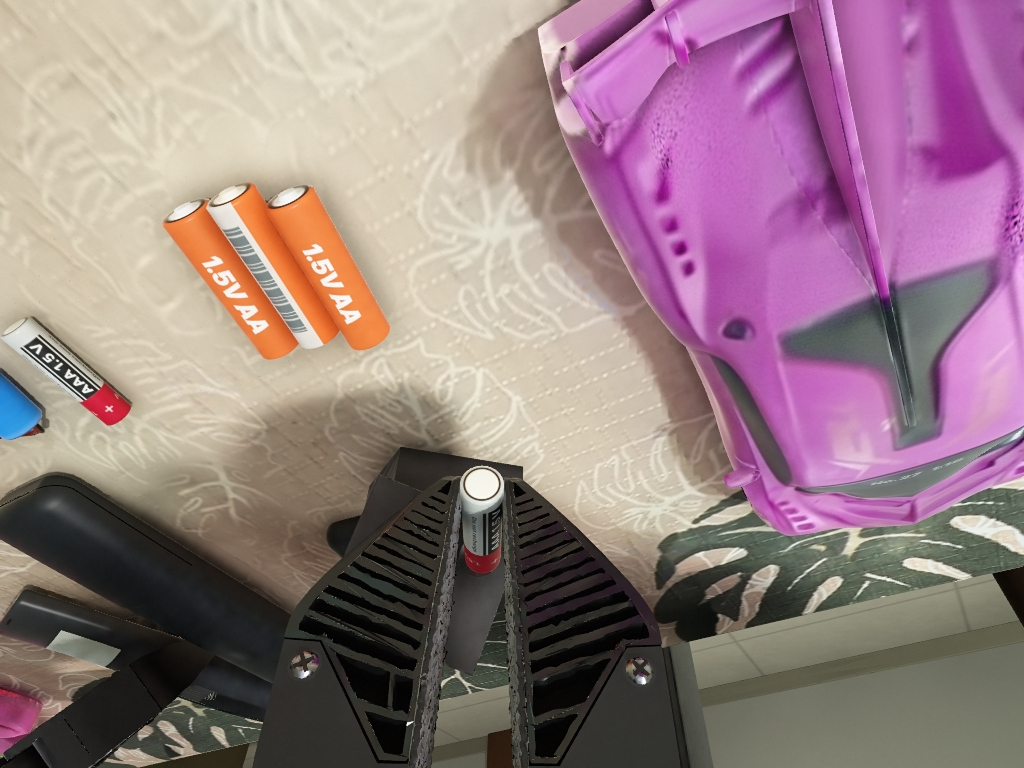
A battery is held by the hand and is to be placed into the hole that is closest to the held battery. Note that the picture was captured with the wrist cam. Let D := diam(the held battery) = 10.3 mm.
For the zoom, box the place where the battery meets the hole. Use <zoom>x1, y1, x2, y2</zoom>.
<zoom>420, 470, 600, 650</zoom>
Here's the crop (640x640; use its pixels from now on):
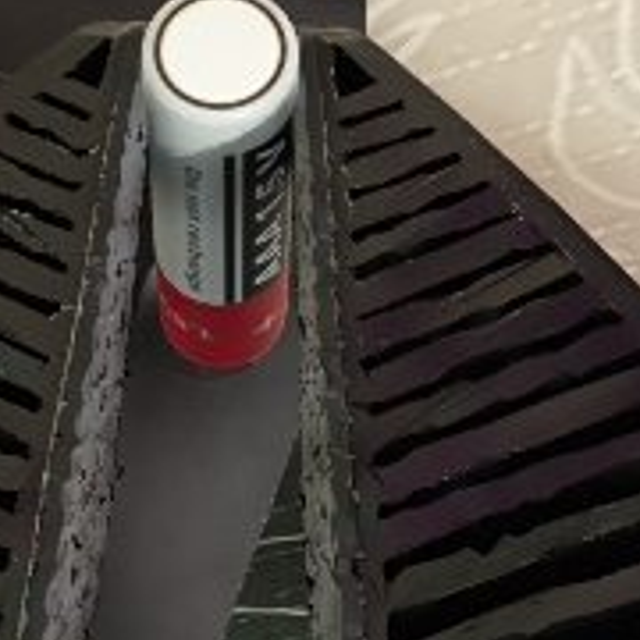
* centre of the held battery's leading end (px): (223, 312)
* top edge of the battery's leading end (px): (223, 254)
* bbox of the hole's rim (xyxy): [139, 238, 275, 379]
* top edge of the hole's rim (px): (208, 238)
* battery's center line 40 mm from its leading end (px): (220, 80)
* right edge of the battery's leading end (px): (285, 313)
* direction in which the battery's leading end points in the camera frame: [-0.03, 0.61, 0.79]

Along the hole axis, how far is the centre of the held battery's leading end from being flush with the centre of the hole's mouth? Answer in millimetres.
Can't tell exactly when looking along the axis: roughly 8 to 30 mm. A look from the side would help.
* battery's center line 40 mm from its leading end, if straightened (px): (203, 342)
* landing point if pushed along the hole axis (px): (228, 304)

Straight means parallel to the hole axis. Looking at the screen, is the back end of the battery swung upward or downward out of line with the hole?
upward

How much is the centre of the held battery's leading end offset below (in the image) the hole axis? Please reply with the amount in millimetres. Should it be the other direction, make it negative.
-0.3
